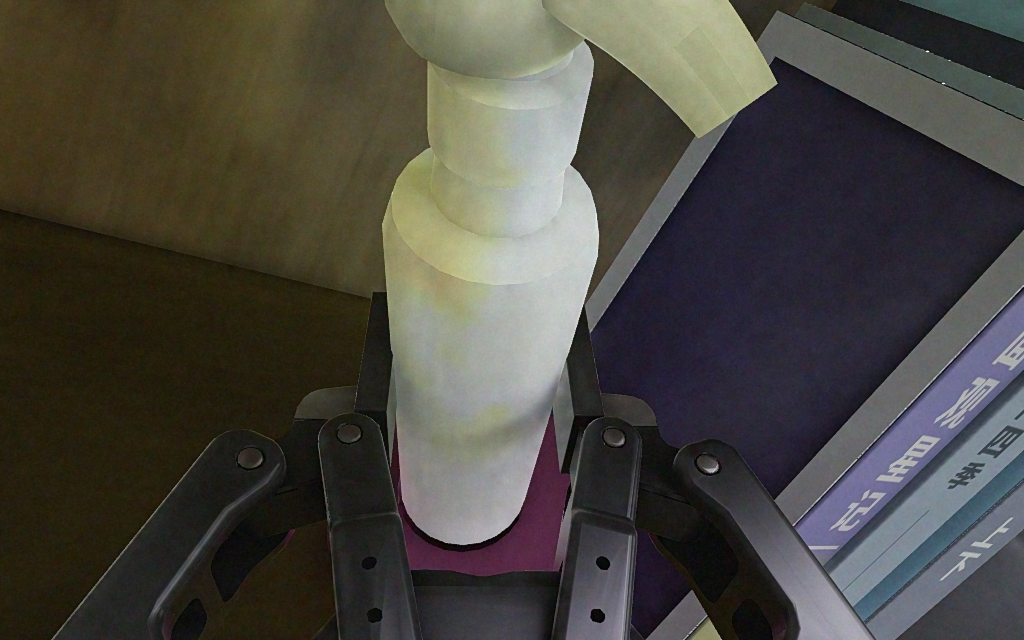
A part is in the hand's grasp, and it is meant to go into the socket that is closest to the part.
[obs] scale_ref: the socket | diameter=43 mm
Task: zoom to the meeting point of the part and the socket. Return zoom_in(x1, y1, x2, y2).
zoom_in(160, 150, 650, 640)
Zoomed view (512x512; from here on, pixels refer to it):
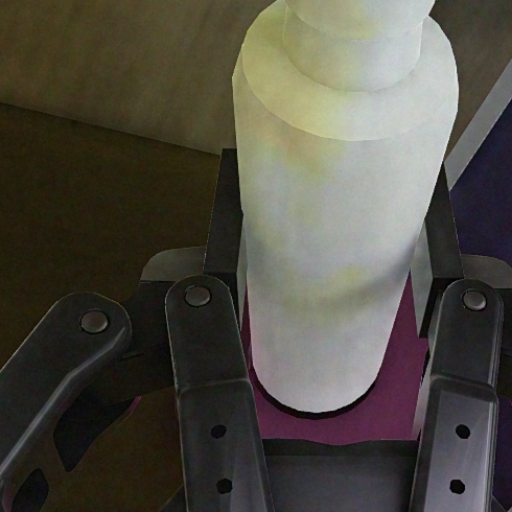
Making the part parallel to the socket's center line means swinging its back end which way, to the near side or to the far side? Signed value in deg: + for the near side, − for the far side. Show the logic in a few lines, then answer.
Leading end at [318, 348]
50 mm back along its center line: [327, 274]
If it were straight, that would be at [330, 277]
The difference has a component of 2.1 px to the far side
At about 3.42 px/mm, that's 2.1 / 3.42 = 0.6 mm
Its back end leans asin(0.6 / 50) = 1° that way, so its leading end points to the near side
So: 1
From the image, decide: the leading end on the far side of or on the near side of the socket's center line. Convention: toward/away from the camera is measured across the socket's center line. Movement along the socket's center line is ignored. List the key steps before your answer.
Leading end at [318, 348], socket at [316, 352]
Gap along the axis ≈ 1.7 mm
Pushed straight in, it lands at [317, 350]
Its miss has a component of 2.4 px to the far side
Scale that way ≈ 3.0 px/mm
Offset = 2.4 / 3.0 = 0.8 mm
So: far side
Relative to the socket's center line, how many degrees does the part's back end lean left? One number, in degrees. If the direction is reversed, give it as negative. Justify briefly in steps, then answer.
Leading end at [318, 348]
50 mm back along its center line: [327, 274]
If it were straight, that would be at [330, 277]
The difference has a component of 3.3 px left
At about 3.81 px/mm, that's 3.3 / 3.81 = 0.9 mm
Its back end leans asin(0.9 / 50) = 1° that way, so its leading end points right
So: 1
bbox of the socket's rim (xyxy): [248, 292, 383, 420]
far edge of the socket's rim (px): [327, 291]
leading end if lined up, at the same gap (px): [316, 350]
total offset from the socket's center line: 0.8 mm
